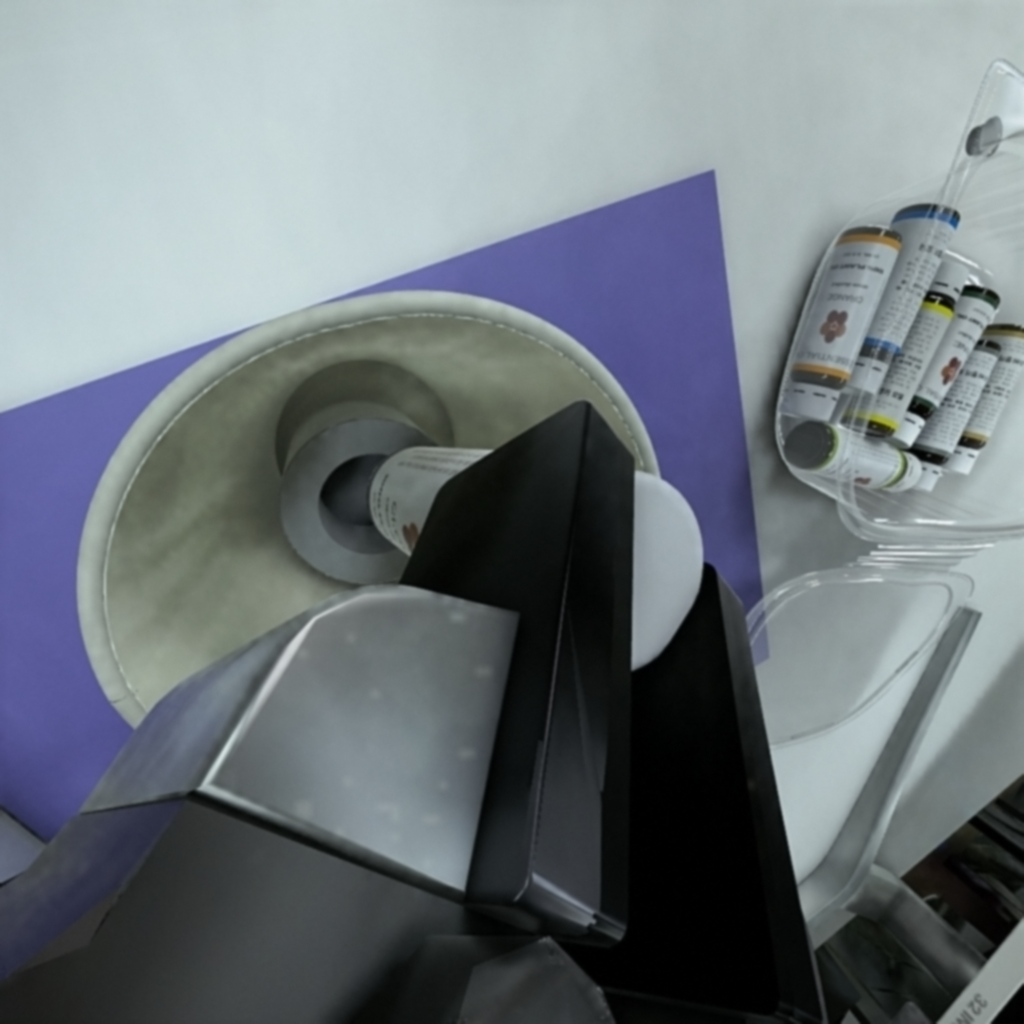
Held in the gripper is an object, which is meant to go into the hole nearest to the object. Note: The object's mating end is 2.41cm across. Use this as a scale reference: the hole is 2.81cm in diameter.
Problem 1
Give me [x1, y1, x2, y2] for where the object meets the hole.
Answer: [220, 320, 520, 620]
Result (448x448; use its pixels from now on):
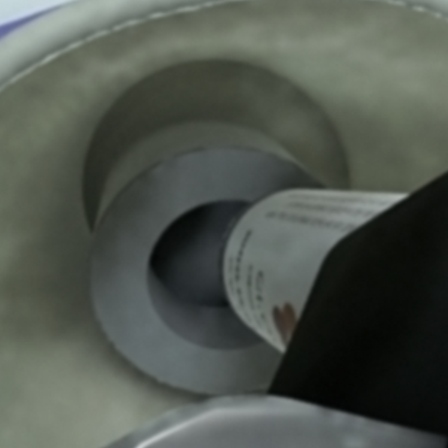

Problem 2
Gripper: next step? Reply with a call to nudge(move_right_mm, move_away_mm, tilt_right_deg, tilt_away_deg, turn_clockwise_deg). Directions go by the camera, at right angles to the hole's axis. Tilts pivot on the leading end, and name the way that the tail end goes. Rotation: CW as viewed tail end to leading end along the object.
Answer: nudge(-10.0, 3.0, -10, 8, 0)

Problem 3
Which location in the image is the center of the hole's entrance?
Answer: (231, 277)

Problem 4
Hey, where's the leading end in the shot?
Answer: (291, 263)

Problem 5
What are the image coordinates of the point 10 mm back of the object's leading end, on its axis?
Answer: (310, 269)

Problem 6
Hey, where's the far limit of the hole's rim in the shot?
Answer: (263, 342)

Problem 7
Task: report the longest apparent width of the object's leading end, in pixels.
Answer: 146

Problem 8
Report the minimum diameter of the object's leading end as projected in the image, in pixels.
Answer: 142

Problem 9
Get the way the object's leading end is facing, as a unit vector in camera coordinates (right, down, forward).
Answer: [-0.46, -0.12, 0.88]

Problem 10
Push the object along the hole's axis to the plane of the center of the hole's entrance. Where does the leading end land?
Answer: (276, 239)
